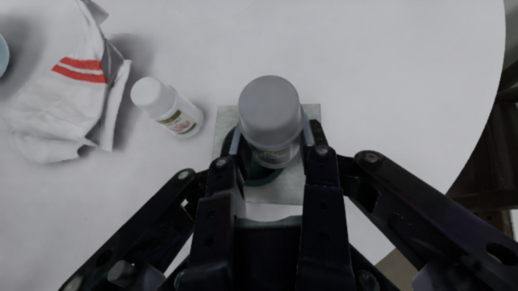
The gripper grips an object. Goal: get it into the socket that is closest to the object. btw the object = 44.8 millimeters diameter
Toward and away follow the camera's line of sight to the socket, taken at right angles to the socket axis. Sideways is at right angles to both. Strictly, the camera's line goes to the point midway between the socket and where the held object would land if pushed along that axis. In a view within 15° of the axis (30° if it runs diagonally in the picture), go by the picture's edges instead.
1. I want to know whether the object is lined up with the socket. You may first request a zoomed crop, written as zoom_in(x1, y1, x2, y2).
zoom_in(210, 60, 370, 220)
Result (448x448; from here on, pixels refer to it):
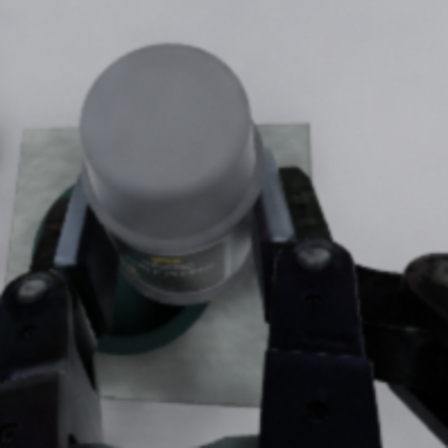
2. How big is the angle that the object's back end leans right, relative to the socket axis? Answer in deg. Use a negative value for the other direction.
0
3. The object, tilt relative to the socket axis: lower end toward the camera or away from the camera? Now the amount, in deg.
Toward, 1°
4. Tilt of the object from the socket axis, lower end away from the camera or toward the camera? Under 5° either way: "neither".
neither
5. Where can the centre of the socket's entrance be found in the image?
[123, 256]
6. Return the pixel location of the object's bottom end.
[183, 231]
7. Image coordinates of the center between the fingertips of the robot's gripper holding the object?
[175, 194]
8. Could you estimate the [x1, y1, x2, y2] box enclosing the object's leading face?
[110, 163, 259, 306]
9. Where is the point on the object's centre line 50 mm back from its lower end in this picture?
[171, 159]
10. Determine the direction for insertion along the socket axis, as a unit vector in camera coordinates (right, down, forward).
[0.13, 0.26, 0.96]
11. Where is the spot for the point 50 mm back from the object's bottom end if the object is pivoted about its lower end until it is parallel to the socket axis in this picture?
[173, 163]
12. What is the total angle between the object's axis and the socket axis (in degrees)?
1°
